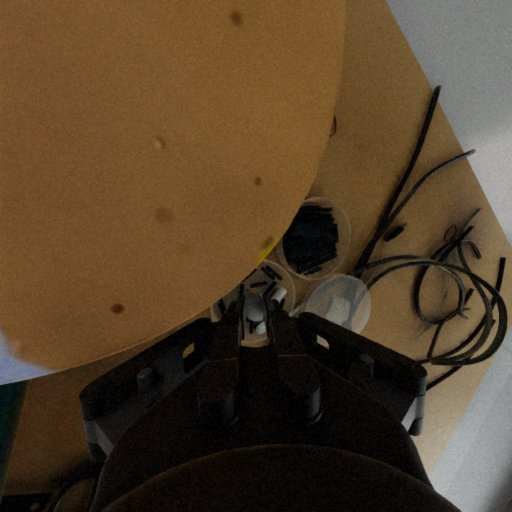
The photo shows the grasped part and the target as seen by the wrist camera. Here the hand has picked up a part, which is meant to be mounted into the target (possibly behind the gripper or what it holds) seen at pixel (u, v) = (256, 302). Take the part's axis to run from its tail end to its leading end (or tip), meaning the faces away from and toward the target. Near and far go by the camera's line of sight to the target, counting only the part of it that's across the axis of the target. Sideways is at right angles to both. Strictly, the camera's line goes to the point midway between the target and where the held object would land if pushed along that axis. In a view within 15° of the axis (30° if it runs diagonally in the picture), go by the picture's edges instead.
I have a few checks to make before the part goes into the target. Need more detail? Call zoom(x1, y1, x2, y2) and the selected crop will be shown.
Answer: zoom(150, 210, 330, 390)
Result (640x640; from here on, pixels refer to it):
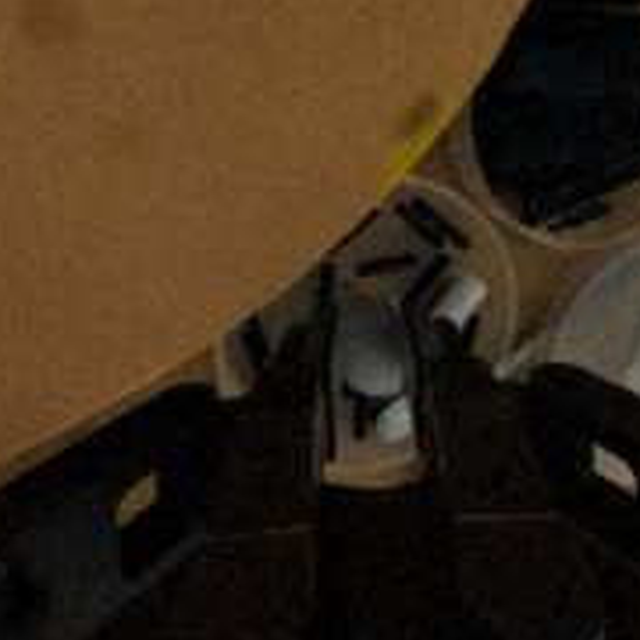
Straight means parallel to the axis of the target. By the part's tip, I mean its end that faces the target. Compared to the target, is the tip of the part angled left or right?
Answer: Right.
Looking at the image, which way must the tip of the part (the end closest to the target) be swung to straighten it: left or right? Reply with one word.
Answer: left
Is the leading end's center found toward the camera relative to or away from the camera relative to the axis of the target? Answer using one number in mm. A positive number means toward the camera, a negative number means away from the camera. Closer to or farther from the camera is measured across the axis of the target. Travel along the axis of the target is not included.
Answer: 2.9
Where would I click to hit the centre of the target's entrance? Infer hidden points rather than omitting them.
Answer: [379, 330]
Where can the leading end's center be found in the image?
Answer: [369, 334]
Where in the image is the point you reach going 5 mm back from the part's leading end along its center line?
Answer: [370, 345]
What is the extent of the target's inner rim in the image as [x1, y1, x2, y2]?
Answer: [222, 182, 512, 469]
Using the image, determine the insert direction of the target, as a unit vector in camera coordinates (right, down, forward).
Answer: [-0.31, -0.16, 0.94]
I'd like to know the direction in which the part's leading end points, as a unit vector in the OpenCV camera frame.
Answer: [-0.04, -0.30, 0.95]
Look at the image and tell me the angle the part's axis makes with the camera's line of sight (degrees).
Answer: 35.2°
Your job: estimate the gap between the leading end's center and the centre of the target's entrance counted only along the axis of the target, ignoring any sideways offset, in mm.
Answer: 3.4 mm
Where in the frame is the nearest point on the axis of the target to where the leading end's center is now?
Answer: [383, 335]
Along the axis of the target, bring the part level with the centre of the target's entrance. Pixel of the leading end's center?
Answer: [366, 329]
